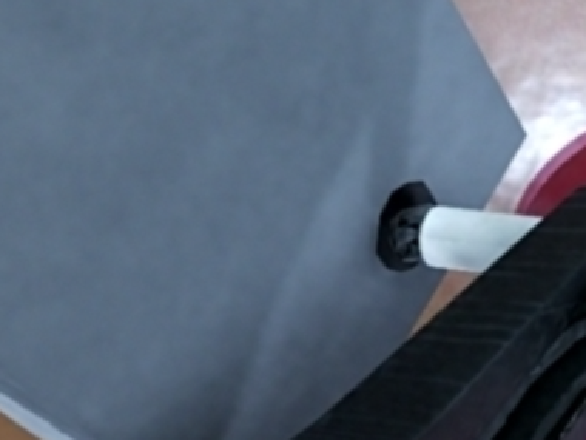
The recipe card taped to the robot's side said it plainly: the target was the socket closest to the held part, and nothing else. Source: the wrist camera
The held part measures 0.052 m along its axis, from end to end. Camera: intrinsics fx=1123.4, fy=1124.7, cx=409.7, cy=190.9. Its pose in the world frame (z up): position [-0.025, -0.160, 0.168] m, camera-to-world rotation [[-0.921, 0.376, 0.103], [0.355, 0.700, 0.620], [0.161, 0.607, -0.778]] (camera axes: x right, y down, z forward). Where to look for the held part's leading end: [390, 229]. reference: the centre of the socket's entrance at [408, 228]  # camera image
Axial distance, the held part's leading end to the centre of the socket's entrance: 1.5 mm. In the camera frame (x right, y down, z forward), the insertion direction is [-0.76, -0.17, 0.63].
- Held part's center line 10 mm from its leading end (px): [470, 238]
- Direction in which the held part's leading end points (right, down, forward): [-0.88, -0.09, 0.47]
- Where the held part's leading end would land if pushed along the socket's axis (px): [380, 226]
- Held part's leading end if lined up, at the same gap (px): [418, 231]

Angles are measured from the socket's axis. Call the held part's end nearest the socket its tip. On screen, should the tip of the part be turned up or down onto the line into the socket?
up

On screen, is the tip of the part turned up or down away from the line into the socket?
down

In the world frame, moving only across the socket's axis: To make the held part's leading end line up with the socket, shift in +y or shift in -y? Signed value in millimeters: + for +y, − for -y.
4

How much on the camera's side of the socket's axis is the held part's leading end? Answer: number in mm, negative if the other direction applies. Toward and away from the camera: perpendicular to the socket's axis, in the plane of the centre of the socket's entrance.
5

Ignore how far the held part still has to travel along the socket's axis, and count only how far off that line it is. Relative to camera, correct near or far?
Far

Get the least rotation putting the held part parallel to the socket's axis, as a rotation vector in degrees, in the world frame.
[3, 11, 3]

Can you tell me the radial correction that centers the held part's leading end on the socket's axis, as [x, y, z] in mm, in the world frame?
[-2.4, 3.9, -2.4]

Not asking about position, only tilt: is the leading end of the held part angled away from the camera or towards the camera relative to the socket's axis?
Towards

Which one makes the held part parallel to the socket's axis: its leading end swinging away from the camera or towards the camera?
Away
